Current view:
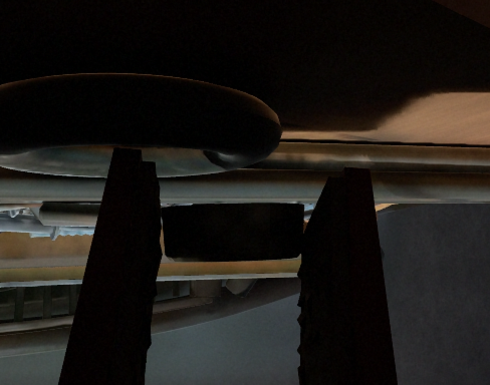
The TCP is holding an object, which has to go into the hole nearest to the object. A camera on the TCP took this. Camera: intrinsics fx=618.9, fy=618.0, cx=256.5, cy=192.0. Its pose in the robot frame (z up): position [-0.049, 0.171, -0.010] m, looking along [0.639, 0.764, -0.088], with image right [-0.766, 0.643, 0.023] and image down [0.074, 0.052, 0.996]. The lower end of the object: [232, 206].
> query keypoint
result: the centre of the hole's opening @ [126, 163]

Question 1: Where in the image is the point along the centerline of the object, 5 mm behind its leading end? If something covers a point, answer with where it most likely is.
[233, 237]
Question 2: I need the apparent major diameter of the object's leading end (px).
144 px
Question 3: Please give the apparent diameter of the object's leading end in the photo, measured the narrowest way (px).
7 px
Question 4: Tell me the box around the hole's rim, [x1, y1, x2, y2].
[20, 147, 226, 175]
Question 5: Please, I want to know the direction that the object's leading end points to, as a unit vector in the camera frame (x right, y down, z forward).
[-0.03, -1.00, 0.07]
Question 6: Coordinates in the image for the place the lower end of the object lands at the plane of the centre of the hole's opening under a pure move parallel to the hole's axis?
[232, 158]
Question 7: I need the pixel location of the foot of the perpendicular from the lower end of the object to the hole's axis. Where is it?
[127, 210]
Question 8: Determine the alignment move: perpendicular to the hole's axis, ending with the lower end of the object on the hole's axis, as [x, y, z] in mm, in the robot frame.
[15.4, -9.0, 0.0]
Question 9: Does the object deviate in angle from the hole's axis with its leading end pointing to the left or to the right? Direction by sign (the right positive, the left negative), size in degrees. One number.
0
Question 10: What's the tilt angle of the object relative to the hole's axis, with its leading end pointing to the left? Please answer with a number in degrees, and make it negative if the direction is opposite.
0
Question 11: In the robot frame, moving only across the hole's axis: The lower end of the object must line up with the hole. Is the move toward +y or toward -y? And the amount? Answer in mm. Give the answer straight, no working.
-y, 9 mm
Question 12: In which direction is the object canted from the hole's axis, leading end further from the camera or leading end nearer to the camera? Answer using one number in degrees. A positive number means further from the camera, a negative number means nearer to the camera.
-1
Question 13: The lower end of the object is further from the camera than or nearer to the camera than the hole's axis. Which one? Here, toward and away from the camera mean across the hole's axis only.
nearer
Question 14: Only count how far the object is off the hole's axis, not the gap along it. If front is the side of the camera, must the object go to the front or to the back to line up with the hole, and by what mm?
To the back, 5 mm.
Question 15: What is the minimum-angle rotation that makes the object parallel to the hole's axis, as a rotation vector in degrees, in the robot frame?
[1, -1, 0]
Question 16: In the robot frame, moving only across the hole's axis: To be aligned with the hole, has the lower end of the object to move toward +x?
yes
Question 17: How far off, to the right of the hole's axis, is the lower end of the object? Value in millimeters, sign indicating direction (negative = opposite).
17
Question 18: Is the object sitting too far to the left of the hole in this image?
No
